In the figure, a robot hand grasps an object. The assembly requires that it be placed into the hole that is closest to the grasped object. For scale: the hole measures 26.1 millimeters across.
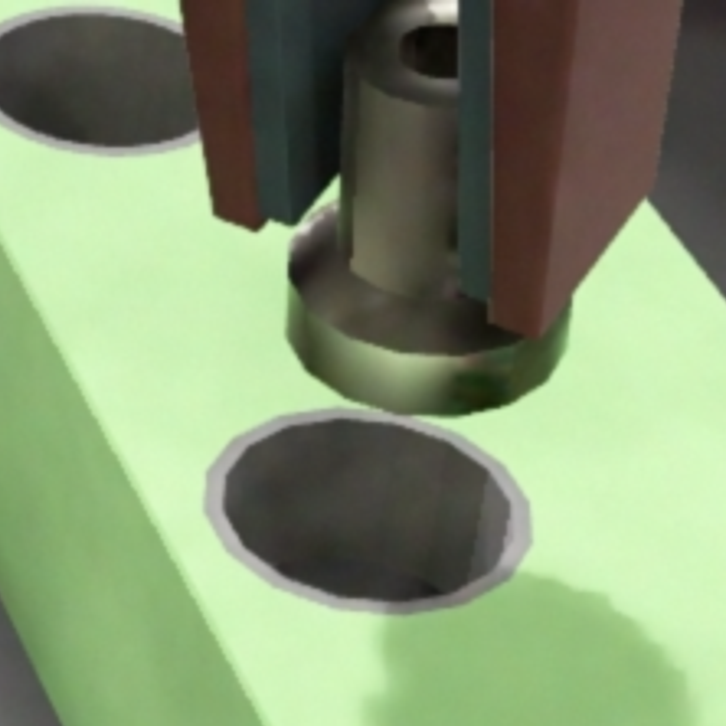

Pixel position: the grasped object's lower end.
(426, 326)

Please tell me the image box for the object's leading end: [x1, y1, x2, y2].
[285, 240, 567, 417]

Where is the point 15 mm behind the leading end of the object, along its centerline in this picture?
(438, 179)

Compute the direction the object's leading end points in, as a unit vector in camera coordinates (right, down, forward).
[-0.02, 0.68, 0.73]

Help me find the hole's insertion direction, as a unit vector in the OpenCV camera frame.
[-0.09, 0.72, 0.69]

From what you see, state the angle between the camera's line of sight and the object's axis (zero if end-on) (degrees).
52

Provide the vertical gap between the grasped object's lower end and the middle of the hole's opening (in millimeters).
22.9

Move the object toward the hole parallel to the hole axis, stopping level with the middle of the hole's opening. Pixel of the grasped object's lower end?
(391, 538)

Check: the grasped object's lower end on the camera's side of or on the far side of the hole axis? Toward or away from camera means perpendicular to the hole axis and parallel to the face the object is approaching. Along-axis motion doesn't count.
camera's side

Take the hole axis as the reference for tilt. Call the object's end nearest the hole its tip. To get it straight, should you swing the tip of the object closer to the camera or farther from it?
closer
